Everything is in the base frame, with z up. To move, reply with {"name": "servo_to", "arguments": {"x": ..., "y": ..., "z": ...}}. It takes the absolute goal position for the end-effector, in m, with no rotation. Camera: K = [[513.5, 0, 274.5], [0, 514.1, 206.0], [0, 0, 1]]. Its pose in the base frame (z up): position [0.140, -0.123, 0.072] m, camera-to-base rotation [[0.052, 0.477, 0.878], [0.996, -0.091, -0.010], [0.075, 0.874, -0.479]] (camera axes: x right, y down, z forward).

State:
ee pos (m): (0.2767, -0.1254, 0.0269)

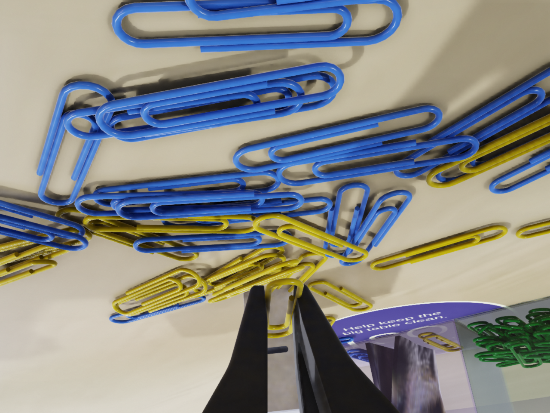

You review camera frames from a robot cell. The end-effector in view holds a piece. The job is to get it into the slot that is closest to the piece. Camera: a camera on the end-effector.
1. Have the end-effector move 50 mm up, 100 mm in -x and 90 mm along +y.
{"name": "servo_to", "arguments": {"x": 0.1767, "y": -0.0354, "z": 0.0769}}
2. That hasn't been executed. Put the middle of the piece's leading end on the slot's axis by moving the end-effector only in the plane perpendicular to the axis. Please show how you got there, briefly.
Now at (0.2767, -0.1254, 0.0269)
Move by (0.0000, -0.0026, -0.0049)
x: 0.2767 + 0.0000 = 0.2767
y: -0.1254 - 0.0026 = -0.1280
z: 0.0269 - 0.0049 = 0.0220
Answer: {"name": "servo_to", "arguments": {"x": 0.2767, "y": -0.1280, "z": 0.0220}}
